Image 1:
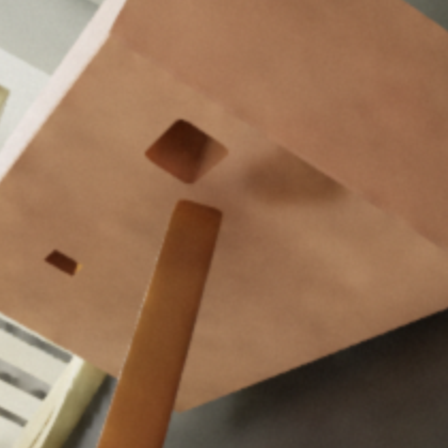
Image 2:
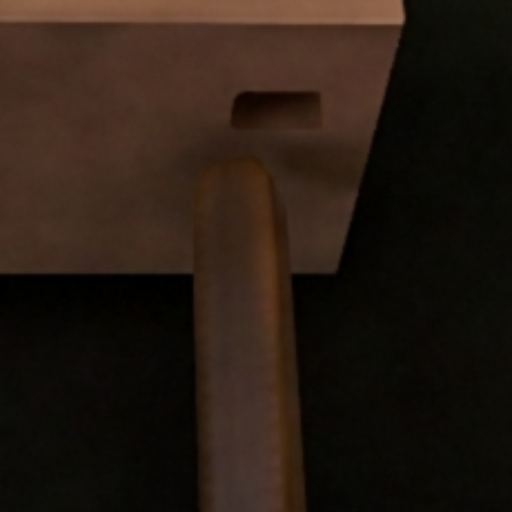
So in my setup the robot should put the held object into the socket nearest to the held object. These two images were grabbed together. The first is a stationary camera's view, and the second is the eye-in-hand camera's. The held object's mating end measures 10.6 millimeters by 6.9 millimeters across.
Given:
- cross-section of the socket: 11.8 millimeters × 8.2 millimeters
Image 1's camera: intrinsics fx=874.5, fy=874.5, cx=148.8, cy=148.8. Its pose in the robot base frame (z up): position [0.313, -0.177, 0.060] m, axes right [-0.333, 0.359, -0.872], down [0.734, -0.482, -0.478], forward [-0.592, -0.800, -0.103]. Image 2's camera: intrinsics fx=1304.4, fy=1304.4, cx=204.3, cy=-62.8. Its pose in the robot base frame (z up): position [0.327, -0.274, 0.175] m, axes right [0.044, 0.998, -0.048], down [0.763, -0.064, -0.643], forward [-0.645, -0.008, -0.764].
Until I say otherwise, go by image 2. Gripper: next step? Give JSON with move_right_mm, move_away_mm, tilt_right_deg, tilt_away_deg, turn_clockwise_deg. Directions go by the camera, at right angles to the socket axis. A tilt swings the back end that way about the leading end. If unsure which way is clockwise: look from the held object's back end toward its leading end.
{"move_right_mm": 5.6, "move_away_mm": -5.8, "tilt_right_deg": 0, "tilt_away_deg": -5, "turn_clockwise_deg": 23}
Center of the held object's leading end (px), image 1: (198, 213)
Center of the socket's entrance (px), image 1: (185, 153)
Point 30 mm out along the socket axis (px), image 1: (100, 354)
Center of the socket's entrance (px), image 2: (281, 110)
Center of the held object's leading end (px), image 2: (237, 166)
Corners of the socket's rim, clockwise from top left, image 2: (233, 91), (335, 91), (327, 129), (229, 129)
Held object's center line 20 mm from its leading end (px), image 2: (244, 333)
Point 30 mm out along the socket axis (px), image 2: (299, 359)
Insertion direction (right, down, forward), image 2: [-0.02, -0.76, 0.64]
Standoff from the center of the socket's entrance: 3.7 mm
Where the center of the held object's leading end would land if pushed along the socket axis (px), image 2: (235, 139)
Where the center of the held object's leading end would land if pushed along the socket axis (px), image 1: (207, 192)

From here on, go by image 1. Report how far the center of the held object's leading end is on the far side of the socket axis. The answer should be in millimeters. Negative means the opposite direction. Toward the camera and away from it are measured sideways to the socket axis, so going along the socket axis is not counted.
6.6

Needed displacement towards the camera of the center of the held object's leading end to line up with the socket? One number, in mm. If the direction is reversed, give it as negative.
6.6
